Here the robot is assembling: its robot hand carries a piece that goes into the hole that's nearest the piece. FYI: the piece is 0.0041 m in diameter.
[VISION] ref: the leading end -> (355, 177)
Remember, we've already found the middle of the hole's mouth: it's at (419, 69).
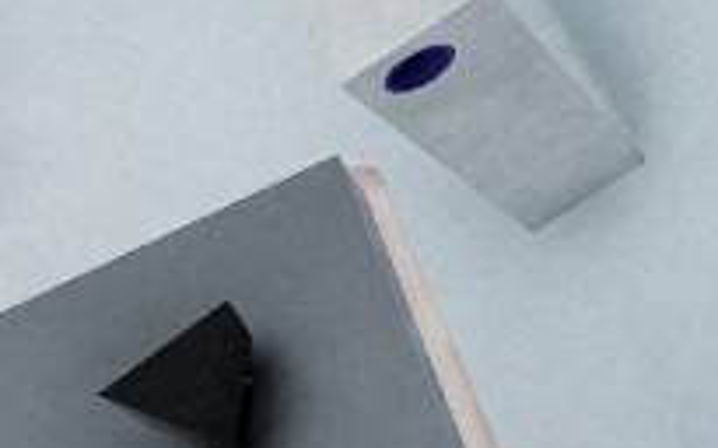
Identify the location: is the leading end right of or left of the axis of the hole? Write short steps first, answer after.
Leading end at (355, 177), hole at (419, 69)
Gap along the axis ≈ 5.1 mm
Pushed straight in, it lands at (326, 125)
Its miss has a component of 109.2 px left
Scale that way ≈ 12.03 px/mm
Offset = 109.2 / 12.03 = 9.1 mm
=> left
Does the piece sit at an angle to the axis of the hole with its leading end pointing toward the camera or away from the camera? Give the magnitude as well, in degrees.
away, 6°
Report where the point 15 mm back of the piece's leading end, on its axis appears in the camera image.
(421, 332)
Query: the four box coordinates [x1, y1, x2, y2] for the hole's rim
[389, 48, 449, 89]
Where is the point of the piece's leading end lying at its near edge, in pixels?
(348, 166)
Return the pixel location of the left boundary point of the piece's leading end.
(332, 187)
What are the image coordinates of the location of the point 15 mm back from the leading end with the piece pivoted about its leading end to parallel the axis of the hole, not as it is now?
(440, 330)
